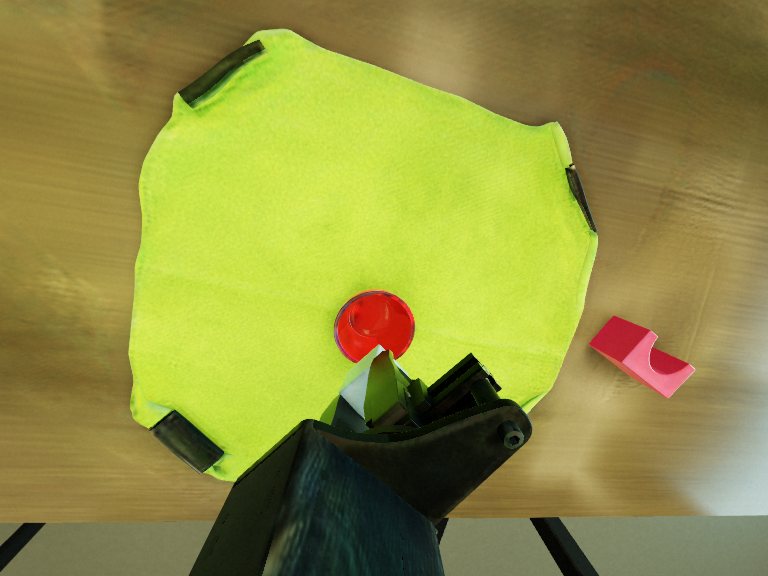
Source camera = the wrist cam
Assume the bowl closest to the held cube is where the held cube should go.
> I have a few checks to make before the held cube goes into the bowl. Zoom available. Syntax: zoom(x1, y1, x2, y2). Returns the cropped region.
zoom(280, 250, 470, 440)
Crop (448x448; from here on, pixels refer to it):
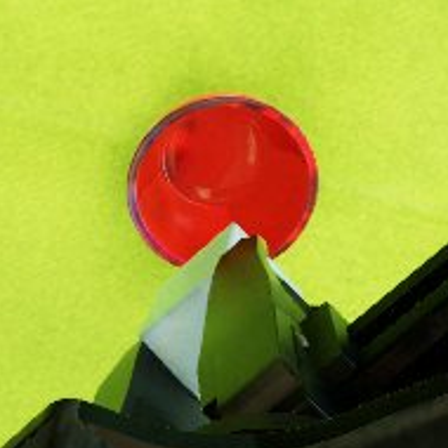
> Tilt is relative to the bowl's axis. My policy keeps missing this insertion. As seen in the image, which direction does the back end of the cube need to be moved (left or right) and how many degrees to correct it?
Right, 9.7 degrees
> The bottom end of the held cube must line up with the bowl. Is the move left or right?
right
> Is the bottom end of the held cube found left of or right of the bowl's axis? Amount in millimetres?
left, 4.0 mm
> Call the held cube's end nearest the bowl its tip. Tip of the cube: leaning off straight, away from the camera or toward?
Away
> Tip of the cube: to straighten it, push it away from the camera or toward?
Toward
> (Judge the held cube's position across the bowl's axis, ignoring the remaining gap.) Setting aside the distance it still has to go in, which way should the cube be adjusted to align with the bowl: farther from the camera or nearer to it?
Nearer
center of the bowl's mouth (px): [224, 190]
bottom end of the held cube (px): [230, 289]
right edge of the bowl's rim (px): [309, 169]
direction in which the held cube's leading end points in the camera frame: [0.06, -0.15, 0.99]
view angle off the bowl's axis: 24.6 degrees
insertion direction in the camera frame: [-0.13, -0.27, 0.95]
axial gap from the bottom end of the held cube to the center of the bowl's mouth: 15.9 mm
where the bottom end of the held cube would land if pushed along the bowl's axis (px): [223, 255]
